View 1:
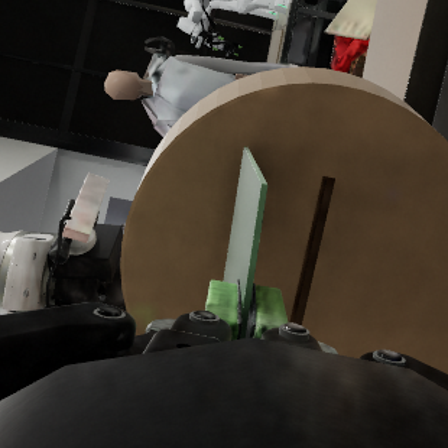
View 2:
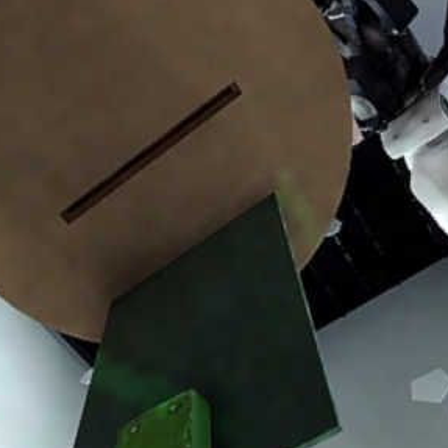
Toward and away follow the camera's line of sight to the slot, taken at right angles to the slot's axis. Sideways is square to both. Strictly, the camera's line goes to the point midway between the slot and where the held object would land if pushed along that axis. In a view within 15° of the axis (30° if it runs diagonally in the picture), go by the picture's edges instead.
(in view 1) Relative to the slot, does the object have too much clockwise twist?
No.
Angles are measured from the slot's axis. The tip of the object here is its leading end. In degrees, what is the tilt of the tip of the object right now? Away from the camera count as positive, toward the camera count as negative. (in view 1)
+14°
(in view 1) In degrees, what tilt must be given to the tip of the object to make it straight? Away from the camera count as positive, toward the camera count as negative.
-14°
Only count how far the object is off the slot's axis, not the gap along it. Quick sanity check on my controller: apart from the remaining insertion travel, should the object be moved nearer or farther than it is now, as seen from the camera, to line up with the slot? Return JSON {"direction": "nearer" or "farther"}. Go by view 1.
{"direction": "farther"}
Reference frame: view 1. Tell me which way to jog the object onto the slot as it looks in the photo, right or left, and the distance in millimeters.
Right, 32 millimeters
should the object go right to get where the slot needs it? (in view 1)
yes
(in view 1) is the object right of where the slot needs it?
no
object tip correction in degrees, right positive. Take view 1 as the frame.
3
